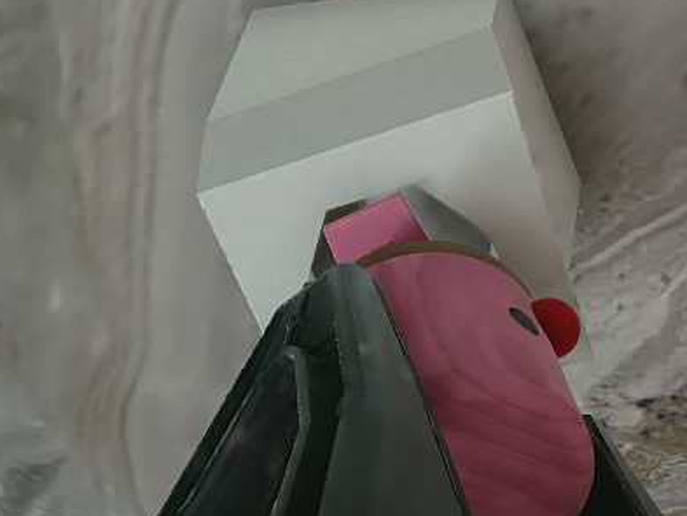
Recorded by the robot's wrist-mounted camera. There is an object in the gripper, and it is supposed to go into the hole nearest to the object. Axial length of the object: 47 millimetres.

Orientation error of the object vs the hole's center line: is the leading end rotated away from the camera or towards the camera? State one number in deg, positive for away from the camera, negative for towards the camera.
1

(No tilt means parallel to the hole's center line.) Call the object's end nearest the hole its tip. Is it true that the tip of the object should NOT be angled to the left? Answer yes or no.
yes

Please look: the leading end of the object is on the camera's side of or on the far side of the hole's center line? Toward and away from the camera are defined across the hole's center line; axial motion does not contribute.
Camera's side

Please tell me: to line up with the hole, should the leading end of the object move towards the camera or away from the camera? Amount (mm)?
3 mm away

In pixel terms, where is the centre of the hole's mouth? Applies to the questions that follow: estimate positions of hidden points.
(404, 286)

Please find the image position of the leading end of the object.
(402, 282)

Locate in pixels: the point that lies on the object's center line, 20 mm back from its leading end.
(422, 362)

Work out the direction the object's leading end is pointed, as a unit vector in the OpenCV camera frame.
[-0.10, -0.52, 0.85]

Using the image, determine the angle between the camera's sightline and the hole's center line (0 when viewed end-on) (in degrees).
34

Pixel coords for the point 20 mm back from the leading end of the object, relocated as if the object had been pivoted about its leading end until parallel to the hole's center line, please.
(412, 365)

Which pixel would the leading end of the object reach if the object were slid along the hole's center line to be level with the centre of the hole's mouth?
(400, 268)

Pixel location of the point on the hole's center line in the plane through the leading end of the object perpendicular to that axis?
(406, 299)

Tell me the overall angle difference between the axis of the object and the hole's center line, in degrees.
4
